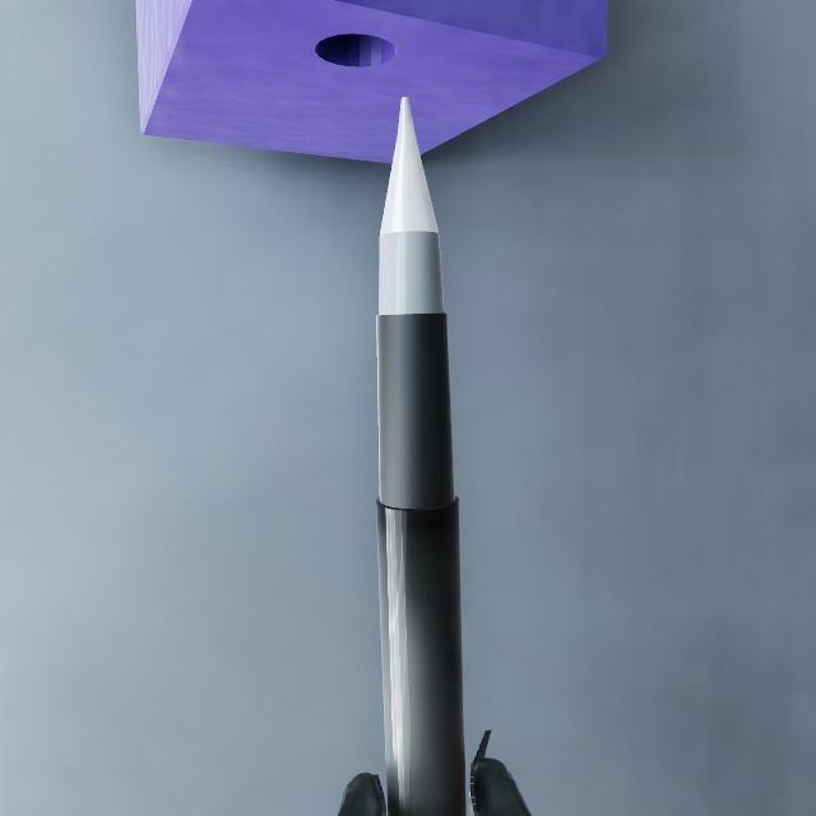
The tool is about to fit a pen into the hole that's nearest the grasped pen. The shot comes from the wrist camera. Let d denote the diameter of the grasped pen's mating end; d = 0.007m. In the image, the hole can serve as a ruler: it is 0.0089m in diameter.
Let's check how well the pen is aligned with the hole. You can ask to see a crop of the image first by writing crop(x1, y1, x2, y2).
crop(160, 0, 540, 380)
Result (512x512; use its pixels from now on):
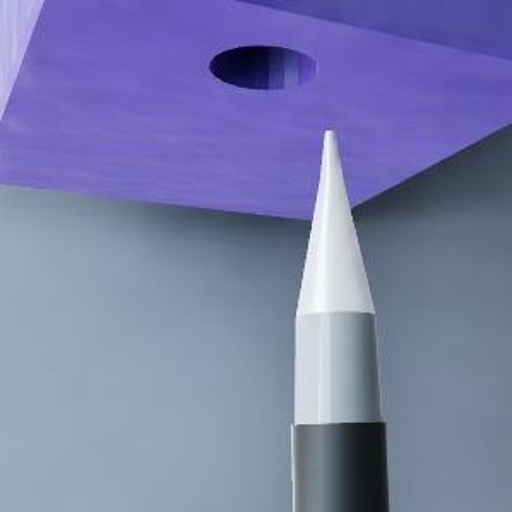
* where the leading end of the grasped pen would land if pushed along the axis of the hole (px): x=329, y=69
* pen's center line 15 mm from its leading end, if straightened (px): x=330, y=316
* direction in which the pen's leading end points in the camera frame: [-0.03, -0.99, -0.12]
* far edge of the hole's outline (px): x=265, y=90
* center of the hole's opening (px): x=263, y=69
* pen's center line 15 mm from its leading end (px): x=335, y=316

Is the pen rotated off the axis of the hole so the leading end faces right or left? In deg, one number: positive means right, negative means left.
-2
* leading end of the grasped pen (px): x=330, y=132
